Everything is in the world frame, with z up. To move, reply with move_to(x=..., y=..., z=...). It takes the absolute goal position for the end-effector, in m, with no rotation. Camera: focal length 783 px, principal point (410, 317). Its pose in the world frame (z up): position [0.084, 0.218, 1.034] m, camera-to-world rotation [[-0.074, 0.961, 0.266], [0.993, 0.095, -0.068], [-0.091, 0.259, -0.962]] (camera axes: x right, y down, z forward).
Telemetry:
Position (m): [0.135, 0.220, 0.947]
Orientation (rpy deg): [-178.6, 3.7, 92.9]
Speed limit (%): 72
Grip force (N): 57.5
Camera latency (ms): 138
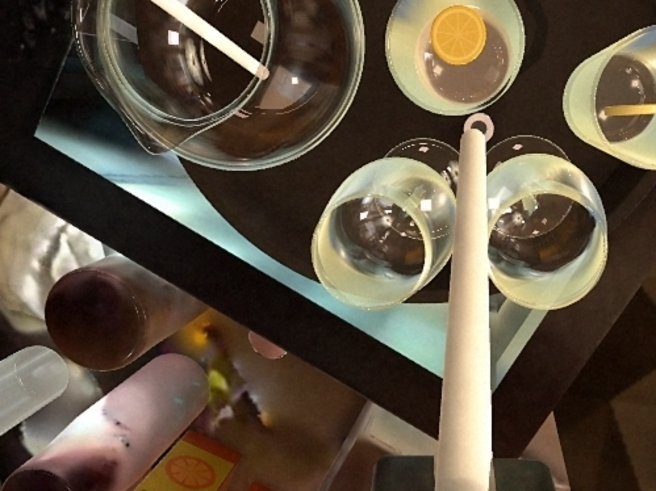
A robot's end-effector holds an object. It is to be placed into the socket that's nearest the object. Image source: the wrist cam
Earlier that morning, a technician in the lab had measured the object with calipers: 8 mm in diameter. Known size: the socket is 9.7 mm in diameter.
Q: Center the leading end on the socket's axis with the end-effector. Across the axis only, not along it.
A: move_to(x=0.136, y=0.221, z=0.947)
